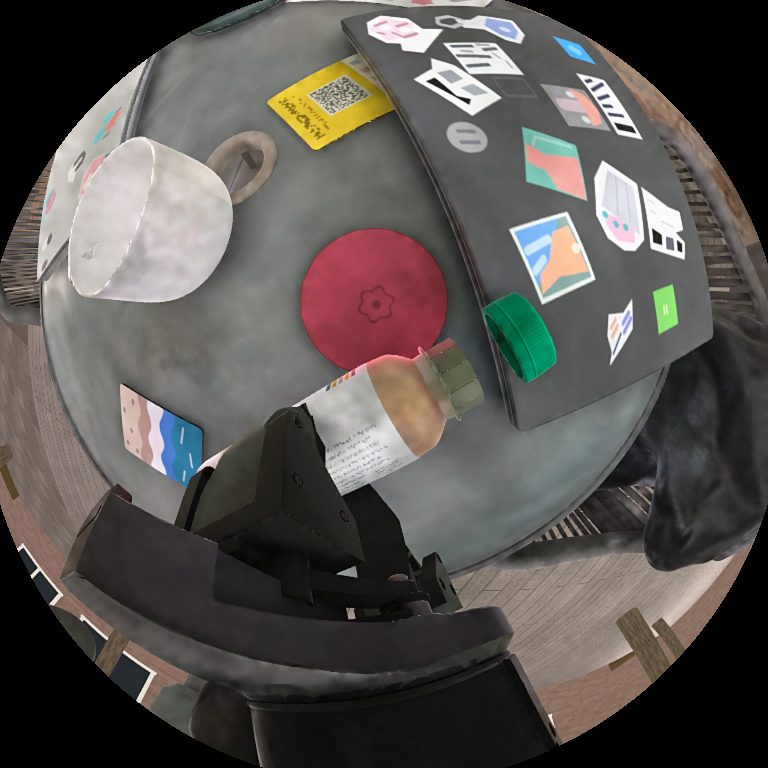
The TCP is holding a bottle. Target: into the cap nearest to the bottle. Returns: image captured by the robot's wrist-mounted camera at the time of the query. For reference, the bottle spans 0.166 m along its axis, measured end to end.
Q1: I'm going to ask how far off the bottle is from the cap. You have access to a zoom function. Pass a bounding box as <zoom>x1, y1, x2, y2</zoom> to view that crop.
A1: <zoom>300, 290, 620, 610</zoom>
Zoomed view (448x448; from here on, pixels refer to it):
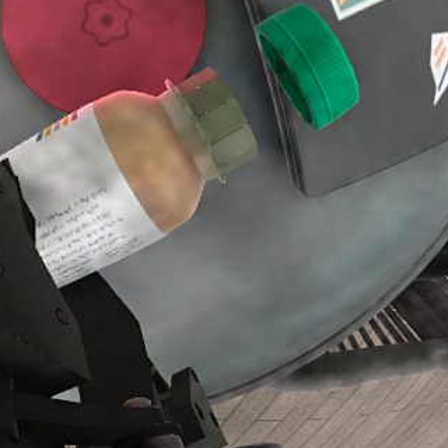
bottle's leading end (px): [231, 111]
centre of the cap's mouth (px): [285, 78]
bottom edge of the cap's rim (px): [310, 123]
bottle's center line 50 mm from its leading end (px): [107, 181]
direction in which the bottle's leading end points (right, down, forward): [0.86, -0.49, -0.12]
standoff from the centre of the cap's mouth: 22 mm
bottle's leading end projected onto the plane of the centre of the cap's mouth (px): [284, 79]
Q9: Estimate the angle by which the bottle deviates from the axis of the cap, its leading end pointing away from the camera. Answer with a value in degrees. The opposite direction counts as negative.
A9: 10
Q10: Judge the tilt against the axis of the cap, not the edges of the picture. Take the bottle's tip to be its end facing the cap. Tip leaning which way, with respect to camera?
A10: Away from the camera.
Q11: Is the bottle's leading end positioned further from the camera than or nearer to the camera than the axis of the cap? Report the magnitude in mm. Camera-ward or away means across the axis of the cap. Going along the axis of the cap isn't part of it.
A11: Can't tell exactly from this view: somewhere between 2 mm nearer and 12 mm further. A closer look or another angle would help.
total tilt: 10°
